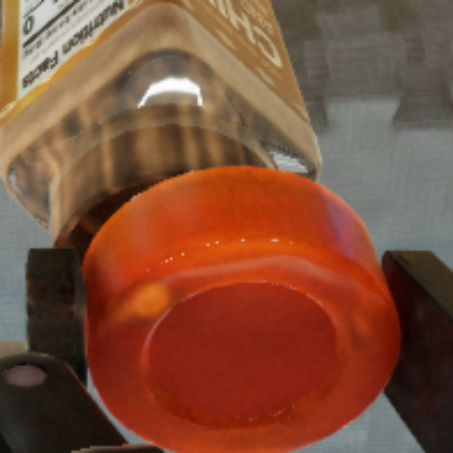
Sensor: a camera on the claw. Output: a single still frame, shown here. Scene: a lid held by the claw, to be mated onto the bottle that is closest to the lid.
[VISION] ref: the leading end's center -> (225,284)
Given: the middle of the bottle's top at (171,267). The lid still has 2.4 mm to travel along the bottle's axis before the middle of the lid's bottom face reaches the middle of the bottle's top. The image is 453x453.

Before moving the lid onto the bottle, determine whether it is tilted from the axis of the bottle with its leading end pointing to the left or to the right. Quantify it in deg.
left, 2°

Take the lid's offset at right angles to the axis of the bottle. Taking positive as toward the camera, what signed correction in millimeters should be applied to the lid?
+2.6 mm

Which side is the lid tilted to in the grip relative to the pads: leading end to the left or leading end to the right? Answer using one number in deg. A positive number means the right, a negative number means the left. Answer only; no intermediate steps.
0

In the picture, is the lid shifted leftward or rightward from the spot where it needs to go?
It's shifted rightward.

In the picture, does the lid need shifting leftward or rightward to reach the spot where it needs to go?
It needs shifting leftward.
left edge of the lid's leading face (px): (80,306)
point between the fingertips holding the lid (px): (222,301)
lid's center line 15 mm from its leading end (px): (243,357)
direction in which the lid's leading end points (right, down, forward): [0.01, -0.54, 0.84]
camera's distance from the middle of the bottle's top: 17.3 cm
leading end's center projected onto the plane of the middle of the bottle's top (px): (223,273)
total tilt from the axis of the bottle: 2°
